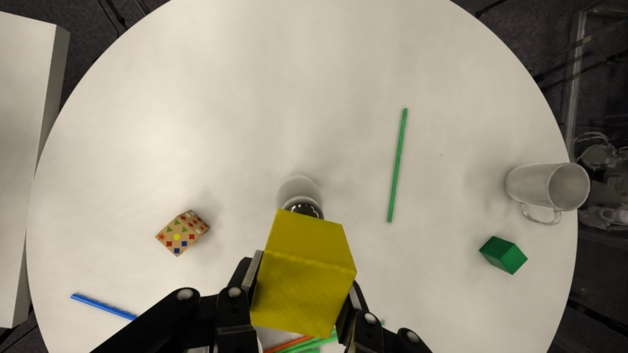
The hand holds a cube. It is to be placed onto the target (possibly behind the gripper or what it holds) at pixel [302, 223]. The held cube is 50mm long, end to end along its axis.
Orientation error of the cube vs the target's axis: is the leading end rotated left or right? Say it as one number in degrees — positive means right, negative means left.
5

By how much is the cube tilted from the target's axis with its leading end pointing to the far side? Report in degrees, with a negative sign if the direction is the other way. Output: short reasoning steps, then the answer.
Leading end at [301, 243]
50 mm back along its center line: [299, 298]
If it were straight, that would be at [305, 279]
The difference has a component of 20.1 px to the far side
At about 1.83 px/mm, that's 20.1 / 1.83 = 11.0 mm
Its tail end leans asin(11.0 / 50) = 13° that way, so its leading end points to the near side
So: -13

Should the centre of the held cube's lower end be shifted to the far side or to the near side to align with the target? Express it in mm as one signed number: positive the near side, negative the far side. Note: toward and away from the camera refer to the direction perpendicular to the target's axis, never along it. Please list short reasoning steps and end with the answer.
Leading end at [301, 243], target at [302, 223]
Gap along the axis ≈ 30.1 mm
Pushed straight on, it lands at [300, 231]
Its miss has a component of 7.3 px to the far side
Scale that way ≈ 1.09 px/mm
Offset = 7.3 / 1.09 = 6.7 mm
So: 6.7
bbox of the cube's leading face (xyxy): [262, 207, 342, 276]
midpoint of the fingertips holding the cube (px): [297, 270]
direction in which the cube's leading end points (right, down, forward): [-0.03, -0.28, 0.96]
